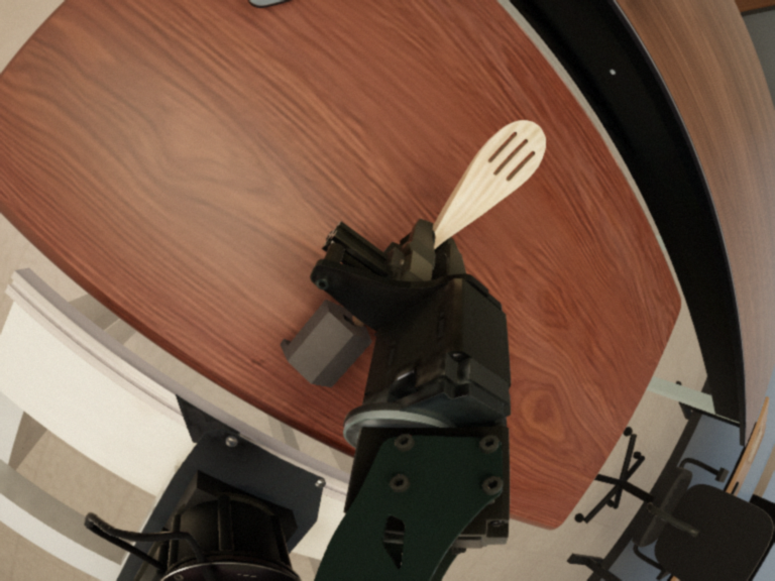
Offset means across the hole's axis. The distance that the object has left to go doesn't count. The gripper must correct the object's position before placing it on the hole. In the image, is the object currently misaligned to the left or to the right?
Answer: To the right

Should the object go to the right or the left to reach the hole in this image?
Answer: The left

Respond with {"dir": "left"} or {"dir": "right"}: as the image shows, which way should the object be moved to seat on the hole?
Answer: {"dir": "left"}

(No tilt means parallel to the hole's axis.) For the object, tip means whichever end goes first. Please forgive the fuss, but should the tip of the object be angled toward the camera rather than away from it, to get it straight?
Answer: Yes

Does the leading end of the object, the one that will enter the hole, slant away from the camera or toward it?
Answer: away
